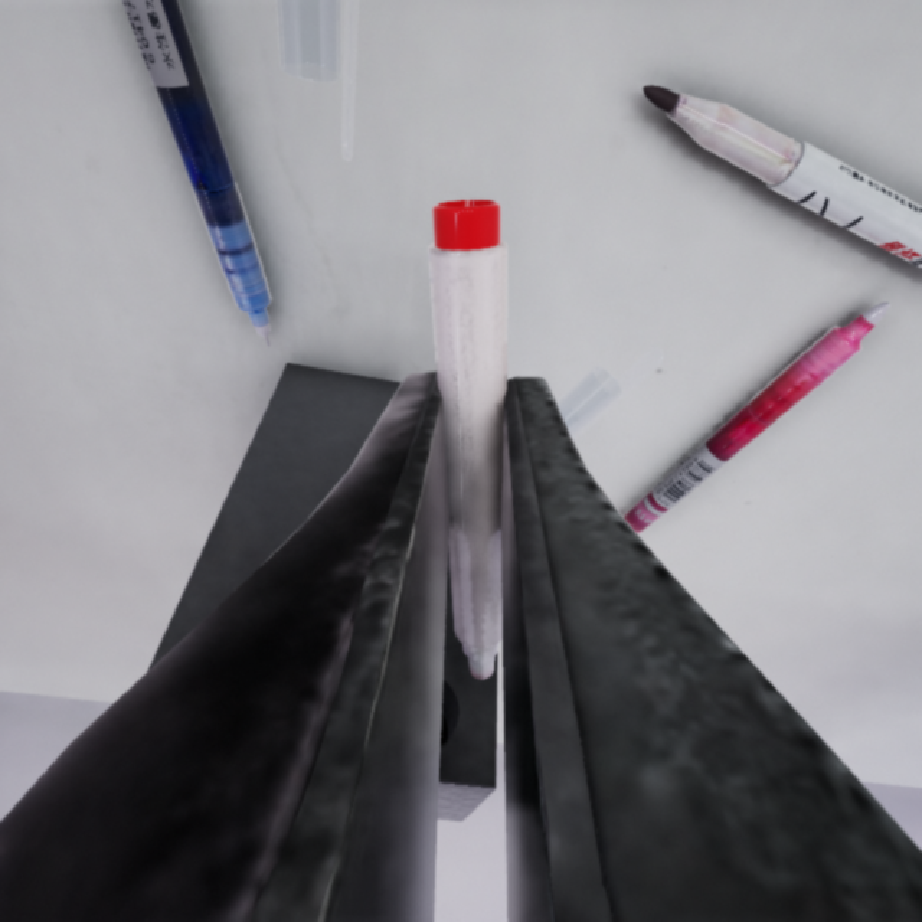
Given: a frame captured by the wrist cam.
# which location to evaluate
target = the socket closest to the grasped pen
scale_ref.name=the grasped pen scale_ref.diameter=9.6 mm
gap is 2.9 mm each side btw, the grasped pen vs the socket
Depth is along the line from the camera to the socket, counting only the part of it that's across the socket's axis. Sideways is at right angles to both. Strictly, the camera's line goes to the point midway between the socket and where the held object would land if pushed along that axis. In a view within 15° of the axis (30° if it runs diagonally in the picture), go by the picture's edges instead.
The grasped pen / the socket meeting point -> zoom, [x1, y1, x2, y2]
[340, 510, 640, 810]
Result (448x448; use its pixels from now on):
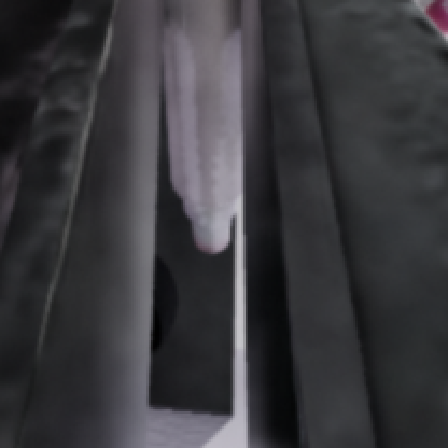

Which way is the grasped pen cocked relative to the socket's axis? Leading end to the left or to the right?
Right

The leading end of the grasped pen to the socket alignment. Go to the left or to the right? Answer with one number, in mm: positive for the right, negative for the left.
-7.7

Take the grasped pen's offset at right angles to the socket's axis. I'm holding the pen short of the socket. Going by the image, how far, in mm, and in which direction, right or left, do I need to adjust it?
7.7 mm, left

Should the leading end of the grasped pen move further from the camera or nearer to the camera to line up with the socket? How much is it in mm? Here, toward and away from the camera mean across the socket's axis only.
Nearer, 7.9 mm

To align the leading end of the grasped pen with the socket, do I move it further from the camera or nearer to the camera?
Nearer

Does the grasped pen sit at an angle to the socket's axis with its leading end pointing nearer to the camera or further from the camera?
Nearer

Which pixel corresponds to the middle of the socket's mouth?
(122, 299)

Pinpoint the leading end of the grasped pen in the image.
(211, 243)

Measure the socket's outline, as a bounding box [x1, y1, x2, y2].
[65, 242, 178, 361]

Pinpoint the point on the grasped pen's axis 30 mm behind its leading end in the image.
(206, 69)

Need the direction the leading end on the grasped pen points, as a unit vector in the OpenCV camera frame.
[0.04, 0.85, 0.52]

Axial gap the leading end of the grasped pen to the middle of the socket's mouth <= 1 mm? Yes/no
No

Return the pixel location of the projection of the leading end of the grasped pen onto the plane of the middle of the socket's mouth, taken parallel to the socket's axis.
(195, 273)
